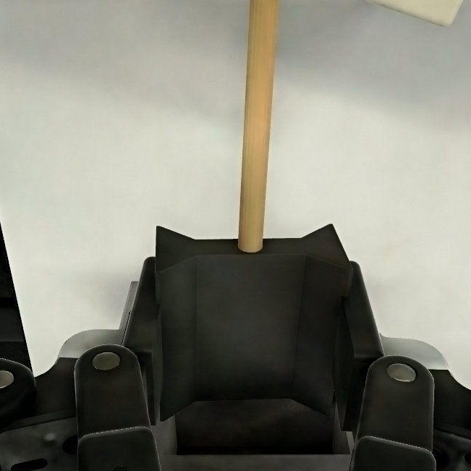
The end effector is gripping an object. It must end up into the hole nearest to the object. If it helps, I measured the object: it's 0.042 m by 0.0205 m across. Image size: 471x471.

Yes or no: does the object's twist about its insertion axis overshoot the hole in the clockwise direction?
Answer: No
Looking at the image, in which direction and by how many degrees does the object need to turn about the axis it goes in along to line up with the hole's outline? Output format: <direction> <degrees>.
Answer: clockwise 5.5
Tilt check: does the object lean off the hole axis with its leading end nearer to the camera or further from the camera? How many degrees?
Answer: 1.3 deg further
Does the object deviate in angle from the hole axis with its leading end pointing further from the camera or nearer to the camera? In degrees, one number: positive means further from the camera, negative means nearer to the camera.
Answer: 1.3
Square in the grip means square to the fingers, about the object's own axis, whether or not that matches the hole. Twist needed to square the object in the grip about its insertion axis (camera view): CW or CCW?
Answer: CW
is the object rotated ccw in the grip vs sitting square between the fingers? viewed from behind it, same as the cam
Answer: yes
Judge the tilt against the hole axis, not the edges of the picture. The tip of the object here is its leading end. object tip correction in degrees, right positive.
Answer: 3.2
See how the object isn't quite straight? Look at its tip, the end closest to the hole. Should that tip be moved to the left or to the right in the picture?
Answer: Right
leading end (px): (241, 391)
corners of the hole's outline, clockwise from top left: (172, 387), (337, 386), (350, 454), (163, 454)
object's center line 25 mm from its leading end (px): (246, 313)
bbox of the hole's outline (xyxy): [163, 386, 350, 454]
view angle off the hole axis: 46.0 deg
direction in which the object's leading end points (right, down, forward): [-0.02, 0.84, 0.55]
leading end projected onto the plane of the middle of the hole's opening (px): (241, 418)
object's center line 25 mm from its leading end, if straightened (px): (240, 312)
